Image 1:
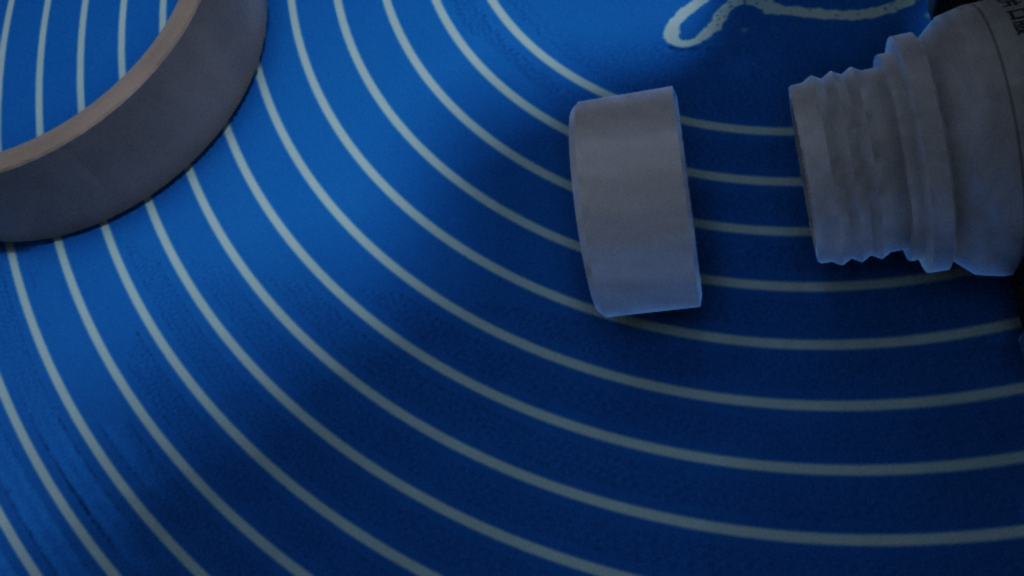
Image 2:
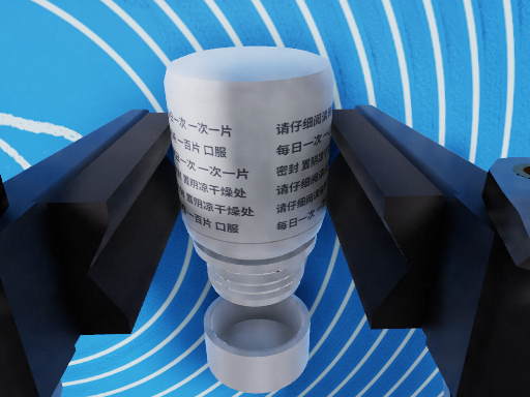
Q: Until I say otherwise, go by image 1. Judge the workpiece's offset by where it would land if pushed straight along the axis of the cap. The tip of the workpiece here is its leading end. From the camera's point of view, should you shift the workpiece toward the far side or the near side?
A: The far side
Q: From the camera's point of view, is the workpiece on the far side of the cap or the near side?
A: The near side
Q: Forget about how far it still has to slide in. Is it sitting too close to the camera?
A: Yes
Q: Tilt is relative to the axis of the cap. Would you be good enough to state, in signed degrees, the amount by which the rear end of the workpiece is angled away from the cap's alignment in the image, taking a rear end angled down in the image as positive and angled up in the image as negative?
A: -3°
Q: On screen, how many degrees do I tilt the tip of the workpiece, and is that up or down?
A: 3°, up
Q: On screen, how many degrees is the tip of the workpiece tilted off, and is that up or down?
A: 3°, down
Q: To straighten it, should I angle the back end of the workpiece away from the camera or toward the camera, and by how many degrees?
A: Away from the camera, 4 degrees
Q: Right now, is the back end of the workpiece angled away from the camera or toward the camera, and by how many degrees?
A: Toward the camera, 4 degrees
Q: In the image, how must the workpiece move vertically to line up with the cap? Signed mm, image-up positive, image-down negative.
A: -1 mm
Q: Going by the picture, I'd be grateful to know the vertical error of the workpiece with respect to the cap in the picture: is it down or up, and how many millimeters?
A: Up, 1 mm
